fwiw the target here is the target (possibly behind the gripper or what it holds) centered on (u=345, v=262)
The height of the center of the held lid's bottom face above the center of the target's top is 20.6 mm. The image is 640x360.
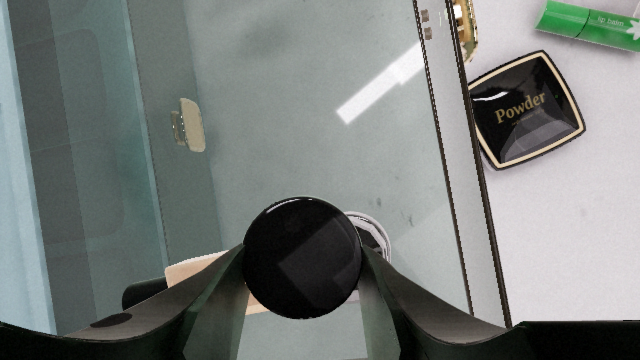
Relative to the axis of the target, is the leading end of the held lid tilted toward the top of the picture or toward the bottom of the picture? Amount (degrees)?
Down, 1.7°
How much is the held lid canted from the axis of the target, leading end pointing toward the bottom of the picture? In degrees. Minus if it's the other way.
+1.7
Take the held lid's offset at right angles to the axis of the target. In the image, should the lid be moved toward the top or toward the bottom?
Bottom
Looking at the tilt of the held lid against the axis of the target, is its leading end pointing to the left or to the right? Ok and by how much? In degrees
Left, 11.2°
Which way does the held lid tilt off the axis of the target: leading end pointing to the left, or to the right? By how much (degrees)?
Left, 11.2°
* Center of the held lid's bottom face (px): (303, 249)
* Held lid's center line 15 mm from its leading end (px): (302, 256)
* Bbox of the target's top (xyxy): [304, 220, 387, 304]
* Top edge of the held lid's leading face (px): (303, 195)
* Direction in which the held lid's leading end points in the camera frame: [-0.01, 0.03, 1.00]
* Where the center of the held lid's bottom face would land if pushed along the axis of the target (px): (313, 241)
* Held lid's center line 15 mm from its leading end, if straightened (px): (294, 257)
